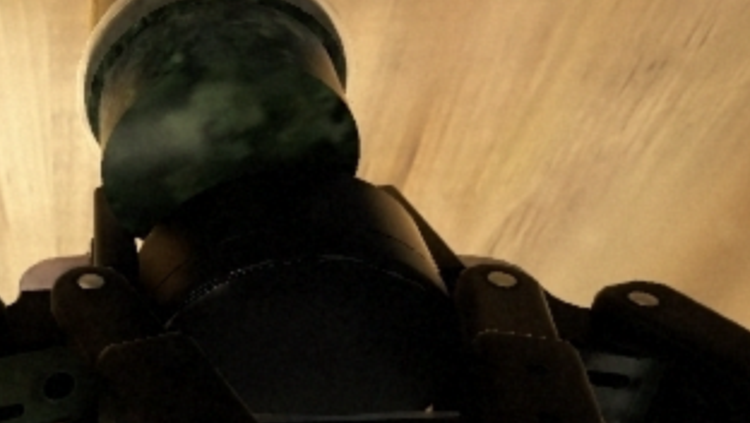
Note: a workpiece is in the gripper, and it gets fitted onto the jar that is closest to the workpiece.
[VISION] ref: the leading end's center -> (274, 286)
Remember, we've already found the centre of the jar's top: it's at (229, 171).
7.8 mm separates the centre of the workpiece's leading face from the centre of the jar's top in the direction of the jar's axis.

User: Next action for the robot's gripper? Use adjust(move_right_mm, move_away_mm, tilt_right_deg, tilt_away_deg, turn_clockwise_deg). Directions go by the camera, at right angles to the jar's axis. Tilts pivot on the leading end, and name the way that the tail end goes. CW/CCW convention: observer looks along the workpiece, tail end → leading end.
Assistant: adjust(-3.3, -20.6, -1, 4, 0)
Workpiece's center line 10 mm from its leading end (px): (284, 329)
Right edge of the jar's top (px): (361, 142)
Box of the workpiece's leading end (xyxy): [128, 166, 424, 381]
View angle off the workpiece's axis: 45°
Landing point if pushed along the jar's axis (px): (266, 253)
